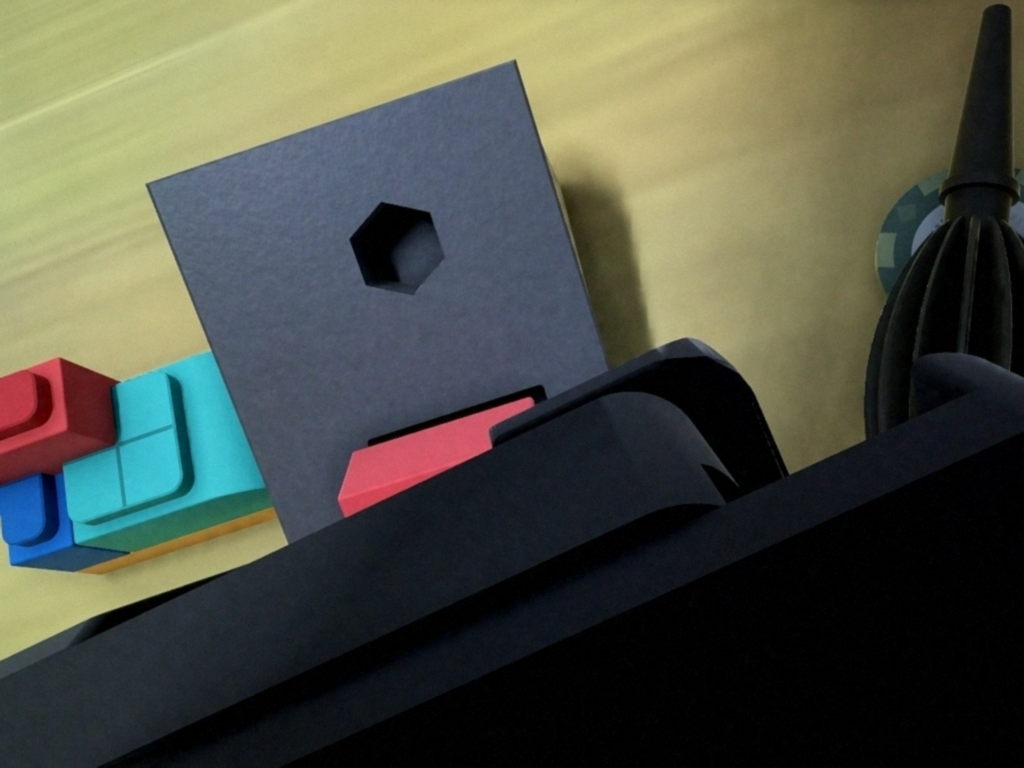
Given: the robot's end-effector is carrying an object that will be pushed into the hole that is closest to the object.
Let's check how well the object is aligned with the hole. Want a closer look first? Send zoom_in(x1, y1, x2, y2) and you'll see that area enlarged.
zoom_in(250, 280, 610, 640)
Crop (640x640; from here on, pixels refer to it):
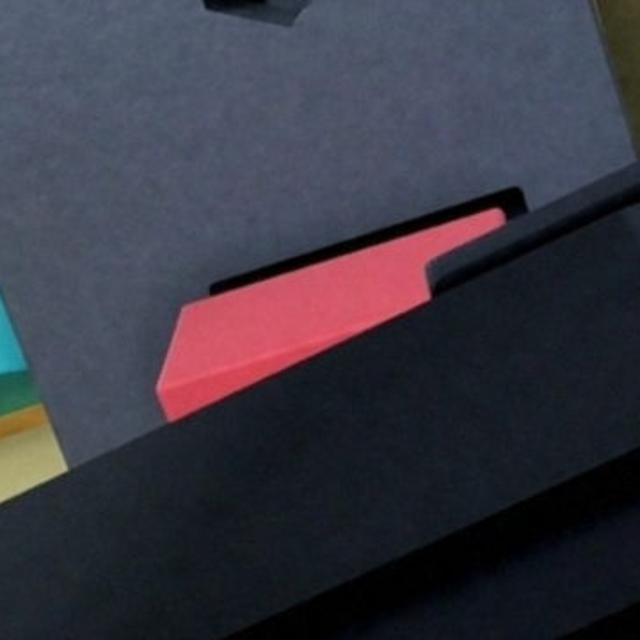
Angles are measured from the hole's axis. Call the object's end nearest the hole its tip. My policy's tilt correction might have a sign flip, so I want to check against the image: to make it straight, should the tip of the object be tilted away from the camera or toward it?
The tip should be tilted away from the camera.
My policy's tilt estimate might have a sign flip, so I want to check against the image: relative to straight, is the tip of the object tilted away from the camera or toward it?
The tip is tilted toward the camera.
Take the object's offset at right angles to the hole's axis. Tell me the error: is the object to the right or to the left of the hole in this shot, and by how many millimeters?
To the left, 2.1 millimeters
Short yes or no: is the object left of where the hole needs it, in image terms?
Yes
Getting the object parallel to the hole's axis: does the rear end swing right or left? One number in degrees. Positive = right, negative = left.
-2
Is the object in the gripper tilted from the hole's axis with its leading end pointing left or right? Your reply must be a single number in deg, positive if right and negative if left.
-2
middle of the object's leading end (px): (366, 330)
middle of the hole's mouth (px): (389, 311)
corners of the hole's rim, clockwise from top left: (206, 285), (520, 184), (569, 337), (262, 435)
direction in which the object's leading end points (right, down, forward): [-0.05, -0.28, 0.96]
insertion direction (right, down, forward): [-0.03, -0.20, 0.98]
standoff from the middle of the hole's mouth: 7.6 mm
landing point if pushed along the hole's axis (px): (368, 308)
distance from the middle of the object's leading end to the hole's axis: 2.1 mm
